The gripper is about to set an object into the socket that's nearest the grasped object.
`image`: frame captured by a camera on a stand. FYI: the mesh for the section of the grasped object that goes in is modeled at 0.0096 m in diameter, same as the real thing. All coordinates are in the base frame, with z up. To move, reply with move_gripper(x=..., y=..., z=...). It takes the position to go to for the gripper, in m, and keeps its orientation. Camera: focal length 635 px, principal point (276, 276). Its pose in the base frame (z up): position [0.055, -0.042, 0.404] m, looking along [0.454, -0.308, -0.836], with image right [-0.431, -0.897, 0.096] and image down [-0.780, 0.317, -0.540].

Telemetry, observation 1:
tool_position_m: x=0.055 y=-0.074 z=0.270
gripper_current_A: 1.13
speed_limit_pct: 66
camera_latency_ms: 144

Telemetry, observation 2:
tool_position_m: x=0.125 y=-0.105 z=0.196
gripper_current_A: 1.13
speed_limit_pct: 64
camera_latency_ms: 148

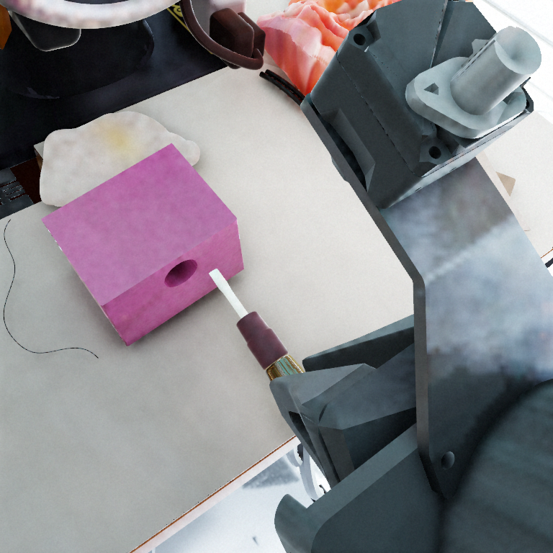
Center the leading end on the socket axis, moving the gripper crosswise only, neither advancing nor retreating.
move_gripper(x=0.123, y=-0.096, z=0.191)
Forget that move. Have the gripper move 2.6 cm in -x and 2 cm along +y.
move_gripper(x=0.099, y=-0.085, z=0.196)
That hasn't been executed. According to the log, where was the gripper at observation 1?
x=0.055 y=-0.074 z=0.270
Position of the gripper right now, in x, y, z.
x=0.125 y=-0.105 z=0.196
